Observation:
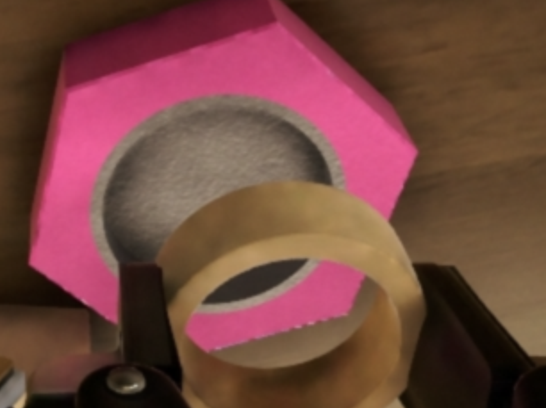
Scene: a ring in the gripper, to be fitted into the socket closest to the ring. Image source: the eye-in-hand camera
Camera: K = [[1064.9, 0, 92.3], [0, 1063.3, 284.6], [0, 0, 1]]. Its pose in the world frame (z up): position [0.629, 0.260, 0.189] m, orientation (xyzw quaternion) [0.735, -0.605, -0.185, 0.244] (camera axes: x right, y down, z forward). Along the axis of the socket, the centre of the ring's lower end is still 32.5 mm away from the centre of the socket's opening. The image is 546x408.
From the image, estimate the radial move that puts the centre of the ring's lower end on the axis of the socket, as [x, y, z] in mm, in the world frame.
[-6.3, 3.8, 0.0]
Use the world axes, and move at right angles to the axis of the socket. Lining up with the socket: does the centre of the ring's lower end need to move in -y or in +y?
+y
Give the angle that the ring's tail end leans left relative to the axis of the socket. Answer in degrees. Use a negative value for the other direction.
1
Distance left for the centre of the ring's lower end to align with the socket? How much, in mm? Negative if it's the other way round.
6
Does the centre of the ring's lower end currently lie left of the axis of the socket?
No
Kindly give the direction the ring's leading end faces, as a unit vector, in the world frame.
[0.01, -0.01, -1.00]
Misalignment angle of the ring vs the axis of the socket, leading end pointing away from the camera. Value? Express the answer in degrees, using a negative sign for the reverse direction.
0
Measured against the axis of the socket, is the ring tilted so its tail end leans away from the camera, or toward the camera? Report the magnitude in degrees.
0°
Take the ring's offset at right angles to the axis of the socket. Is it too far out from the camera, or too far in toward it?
Too far in toward the camera, 4 mm.
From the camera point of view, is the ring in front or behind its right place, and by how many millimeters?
In front, 4 mm
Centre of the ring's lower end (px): (275, 289)
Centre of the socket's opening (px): (217, 211)
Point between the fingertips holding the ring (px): (276, 316)
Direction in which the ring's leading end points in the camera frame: [-0.01, -0.59, 0.81]
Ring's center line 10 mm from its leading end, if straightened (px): (286, 328)
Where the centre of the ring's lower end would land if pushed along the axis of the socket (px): (246, 186)
